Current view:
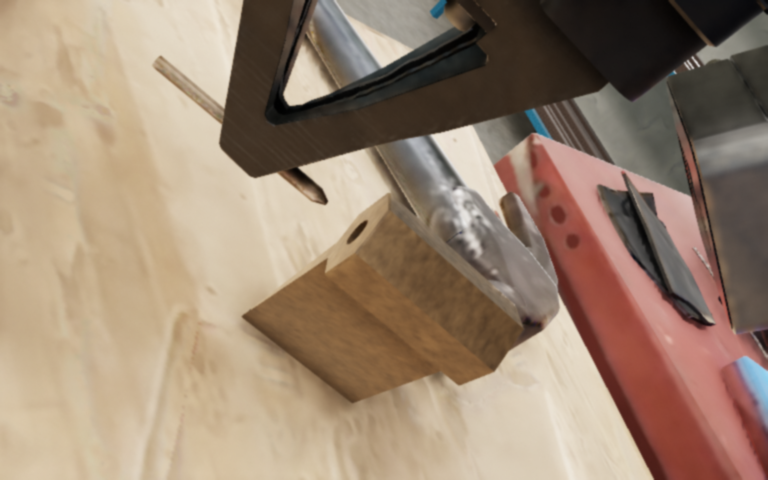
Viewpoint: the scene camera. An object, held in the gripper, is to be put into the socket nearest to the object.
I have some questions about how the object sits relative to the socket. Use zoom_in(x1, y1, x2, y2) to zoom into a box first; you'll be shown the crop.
zoom_in(300, 170, 410, 280)
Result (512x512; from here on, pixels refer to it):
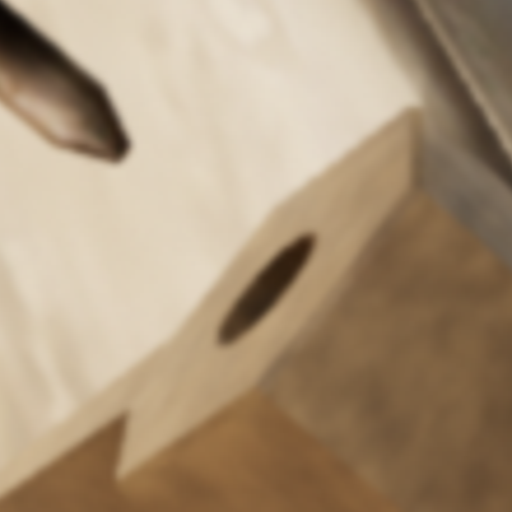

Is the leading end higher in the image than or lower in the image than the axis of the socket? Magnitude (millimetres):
0.5 mm higher

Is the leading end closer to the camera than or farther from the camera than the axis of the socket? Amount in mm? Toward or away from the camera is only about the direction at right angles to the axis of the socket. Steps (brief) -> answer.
Leading end at [125, 155], socket at [265, 289]
Gap along the axis ≈ 9.2 mm
Pushed straight in, it lands at [261, 273]
Its miss has a component of 13.7 px farther from the camera
Scale that way ≈ 4.28 px/mm
Offset = 13.7 / 4.28 = 3.2 mm
Answer: 3.2 mm farther

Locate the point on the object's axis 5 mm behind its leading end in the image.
[48, 91]

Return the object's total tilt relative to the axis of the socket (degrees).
2
